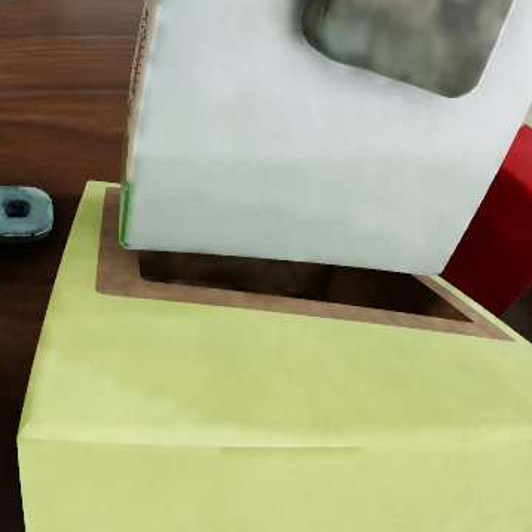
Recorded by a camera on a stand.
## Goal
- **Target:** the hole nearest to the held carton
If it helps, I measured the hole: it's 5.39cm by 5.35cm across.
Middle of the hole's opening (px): [279, 244]
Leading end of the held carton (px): [262, 183]
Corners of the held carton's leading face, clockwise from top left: [123, 120], [340, 150], [440, 279], [117, 252]
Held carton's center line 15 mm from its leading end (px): [284, 106]
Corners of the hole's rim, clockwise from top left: [129, 193], [346, 228], [476, 323], [139, 281]
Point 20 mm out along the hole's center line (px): [306, 139]
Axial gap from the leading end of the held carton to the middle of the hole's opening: 10.2 mm
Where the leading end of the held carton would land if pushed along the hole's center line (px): [250, 235]
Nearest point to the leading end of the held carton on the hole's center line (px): [293, 191]
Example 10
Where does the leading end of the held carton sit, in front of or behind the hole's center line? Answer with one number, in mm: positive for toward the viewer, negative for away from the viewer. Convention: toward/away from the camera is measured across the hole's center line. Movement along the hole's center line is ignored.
-0.9
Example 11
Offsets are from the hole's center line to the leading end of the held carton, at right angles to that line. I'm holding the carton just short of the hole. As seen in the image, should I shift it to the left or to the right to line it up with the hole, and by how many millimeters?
To the right, 5.7 mm
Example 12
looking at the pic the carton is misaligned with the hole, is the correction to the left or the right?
to the right
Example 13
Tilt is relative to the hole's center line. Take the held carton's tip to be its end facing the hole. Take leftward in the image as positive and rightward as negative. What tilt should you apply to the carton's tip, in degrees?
-2°
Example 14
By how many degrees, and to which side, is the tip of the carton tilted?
2° to the left
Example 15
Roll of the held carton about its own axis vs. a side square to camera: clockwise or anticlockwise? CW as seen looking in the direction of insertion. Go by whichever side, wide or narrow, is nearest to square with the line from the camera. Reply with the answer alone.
Anticlockwise
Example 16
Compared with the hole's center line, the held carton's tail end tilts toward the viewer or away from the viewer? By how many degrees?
17° toward
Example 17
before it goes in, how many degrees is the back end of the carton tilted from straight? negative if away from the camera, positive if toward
+17°
